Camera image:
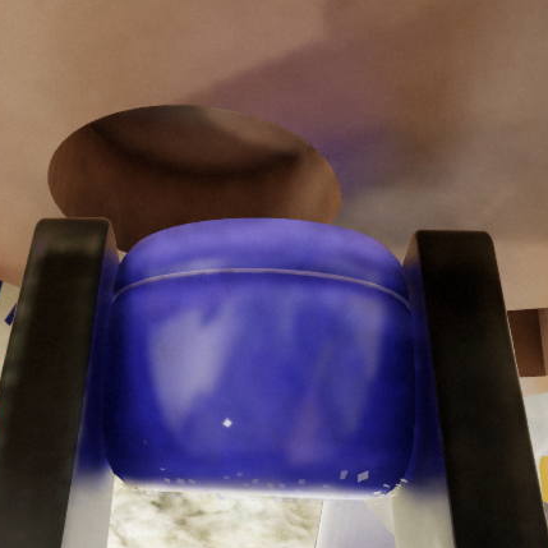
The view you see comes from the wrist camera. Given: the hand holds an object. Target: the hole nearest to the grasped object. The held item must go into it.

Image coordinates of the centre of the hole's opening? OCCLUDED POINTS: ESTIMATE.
[194, 200]
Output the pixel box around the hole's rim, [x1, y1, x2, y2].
[47, 104, 342, 266]
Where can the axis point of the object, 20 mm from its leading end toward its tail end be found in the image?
[254, 460]
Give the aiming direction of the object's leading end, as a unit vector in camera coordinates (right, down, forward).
[0.04, -0.97, 0.25]
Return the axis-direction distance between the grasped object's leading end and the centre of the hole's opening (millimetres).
8 mm
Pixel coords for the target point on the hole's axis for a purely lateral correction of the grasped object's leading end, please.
[188, 268]
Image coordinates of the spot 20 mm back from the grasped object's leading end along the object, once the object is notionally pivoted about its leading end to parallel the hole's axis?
[251, 454]
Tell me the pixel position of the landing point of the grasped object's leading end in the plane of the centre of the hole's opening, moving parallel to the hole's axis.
[263, 194]
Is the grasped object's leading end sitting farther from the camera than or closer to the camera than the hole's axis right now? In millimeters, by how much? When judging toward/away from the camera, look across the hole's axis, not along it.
Closer, 2 mm
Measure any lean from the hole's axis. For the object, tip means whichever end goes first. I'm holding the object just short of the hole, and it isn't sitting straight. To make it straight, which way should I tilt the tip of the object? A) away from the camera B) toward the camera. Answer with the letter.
A
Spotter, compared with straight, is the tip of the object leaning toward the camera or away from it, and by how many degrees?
Toward the camera, 10°
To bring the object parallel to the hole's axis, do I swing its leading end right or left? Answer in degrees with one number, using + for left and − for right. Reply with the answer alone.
-2
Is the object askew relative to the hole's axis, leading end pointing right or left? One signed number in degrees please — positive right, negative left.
-2
